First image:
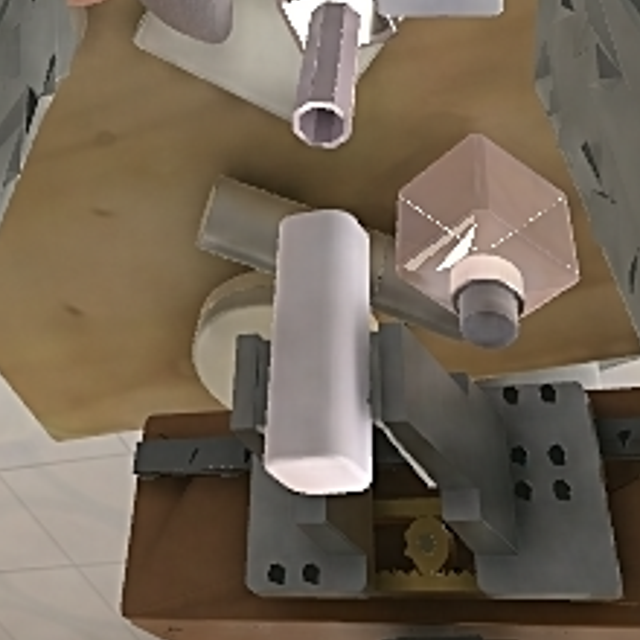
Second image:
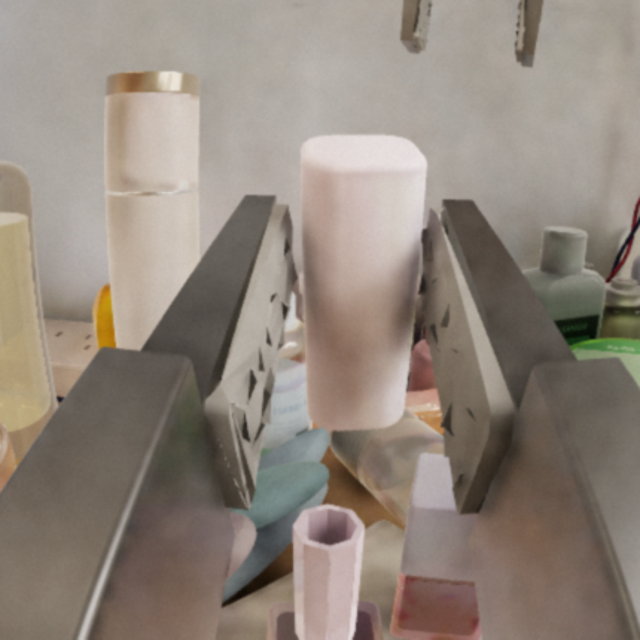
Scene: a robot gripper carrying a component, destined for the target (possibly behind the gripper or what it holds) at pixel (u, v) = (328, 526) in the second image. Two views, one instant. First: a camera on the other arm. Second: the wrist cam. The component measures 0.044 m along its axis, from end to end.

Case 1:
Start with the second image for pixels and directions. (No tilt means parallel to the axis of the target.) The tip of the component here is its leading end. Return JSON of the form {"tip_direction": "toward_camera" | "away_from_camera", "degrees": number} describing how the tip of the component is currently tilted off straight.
{"tip_direction": "away_from_camera", "degrees": 14}
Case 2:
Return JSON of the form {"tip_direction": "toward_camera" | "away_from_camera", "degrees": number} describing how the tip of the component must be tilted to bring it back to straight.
{"tip_direction": "toward_camera", "degrees": 14}
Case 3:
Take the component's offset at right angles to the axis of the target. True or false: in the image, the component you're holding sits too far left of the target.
False
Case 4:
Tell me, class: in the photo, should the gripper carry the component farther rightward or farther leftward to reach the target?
It should carry it farther leftward.
